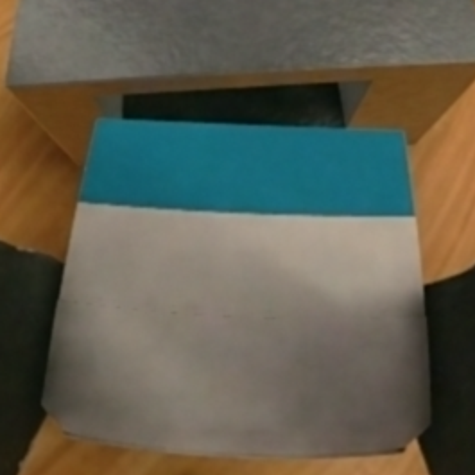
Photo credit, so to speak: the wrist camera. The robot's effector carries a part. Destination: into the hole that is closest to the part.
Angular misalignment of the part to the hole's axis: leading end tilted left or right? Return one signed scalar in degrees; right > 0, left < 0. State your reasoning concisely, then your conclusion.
Leading end at (248, 163)
50 mm back along its center line: (237, 391)
If it were straight, that would be at (264, 388)
The difference has a component of 26.4 px left
At about 5.05 px/mm, that's 26.4 / 5.05 = 5.2 mm
Its tail end leans asin(5.2 / 50) = 6° that way, so its leading end points right
Answer: 6
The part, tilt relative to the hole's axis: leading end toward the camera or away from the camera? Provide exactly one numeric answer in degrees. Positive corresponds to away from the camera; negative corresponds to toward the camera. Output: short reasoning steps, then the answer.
If it were straight, the part would be seen about 73° from end-on
It's seen about 61° from end-on
Its tail end leans 73 - 61 = 12° toward the camera, so its leading end points away from the camera
Answer: 12
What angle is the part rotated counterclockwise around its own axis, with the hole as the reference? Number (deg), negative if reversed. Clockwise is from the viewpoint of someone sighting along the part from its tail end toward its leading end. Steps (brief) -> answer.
Across its leading end, its midline runs from (111, 156) to (385, 167)
Matched to the hole, that would run from (111, 156) to (385, 167)
So it's rolled about 0°
Answer: 0
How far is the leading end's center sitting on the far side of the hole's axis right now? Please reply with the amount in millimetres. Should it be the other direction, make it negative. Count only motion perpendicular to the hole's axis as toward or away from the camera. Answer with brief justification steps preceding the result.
Leading end at (248, 163), hole at (234, 115)
Gap along the axis ≈ 16.2 mm
Pushed straight in, it lands at (243, 98)
Its miss has a component of 16.4 px toward the camera
Scale that way ≈ 1.58 px/mm
Offset = 16.4 / 1.58 = 10.4 mm
Answer: -10.4
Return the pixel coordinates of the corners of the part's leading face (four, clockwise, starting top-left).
(95, 118), (404, 130), (370, 197), (123, 186)
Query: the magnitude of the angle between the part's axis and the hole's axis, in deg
14°
